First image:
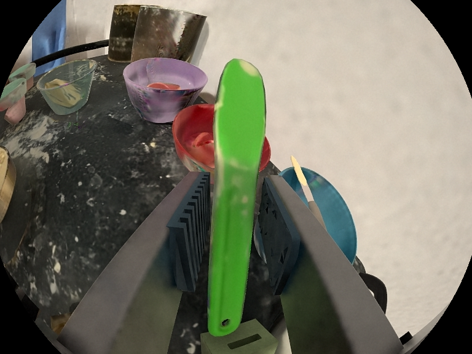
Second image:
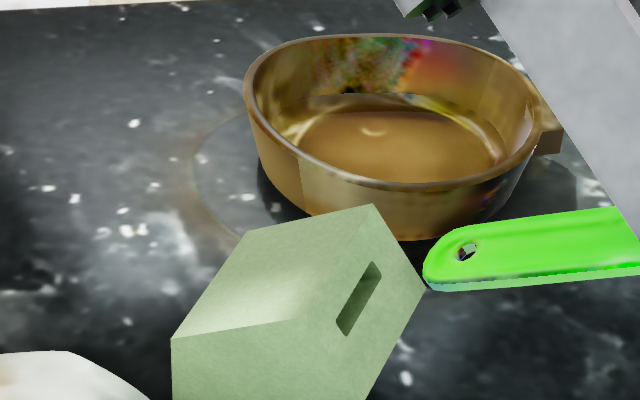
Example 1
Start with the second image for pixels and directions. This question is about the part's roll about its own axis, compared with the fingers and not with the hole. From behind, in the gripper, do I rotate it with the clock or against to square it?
with
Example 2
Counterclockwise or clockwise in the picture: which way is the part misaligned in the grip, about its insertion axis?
counterclockwise
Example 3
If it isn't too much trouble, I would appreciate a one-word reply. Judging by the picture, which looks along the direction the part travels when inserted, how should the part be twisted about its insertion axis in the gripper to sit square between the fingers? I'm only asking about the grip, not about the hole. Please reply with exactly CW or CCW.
CW
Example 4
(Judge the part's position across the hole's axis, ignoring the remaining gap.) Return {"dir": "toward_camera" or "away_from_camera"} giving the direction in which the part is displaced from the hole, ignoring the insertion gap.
{"dir": "away_from_camera"}
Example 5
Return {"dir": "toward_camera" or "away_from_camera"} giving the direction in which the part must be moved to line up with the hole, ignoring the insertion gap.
{"dir": "toward_camera"}
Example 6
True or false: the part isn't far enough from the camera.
False
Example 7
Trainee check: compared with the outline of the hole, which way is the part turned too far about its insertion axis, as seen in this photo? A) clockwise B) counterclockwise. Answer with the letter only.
B
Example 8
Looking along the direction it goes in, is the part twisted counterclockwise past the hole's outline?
Yes.
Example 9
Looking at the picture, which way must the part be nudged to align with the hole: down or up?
Down
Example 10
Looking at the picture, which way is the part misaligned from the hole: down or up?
Up
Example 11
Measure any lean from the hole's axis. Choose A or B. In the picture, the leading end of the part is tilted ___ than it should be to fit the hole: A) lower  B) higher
B
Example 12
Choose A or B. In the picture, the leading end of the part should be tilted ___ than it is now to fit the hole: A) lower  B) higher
A
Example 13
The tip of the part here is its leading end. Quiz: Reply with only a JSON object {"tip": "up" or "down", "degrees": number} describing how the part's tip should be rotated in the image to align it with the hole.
{"tip": "down", "degrees": 3}
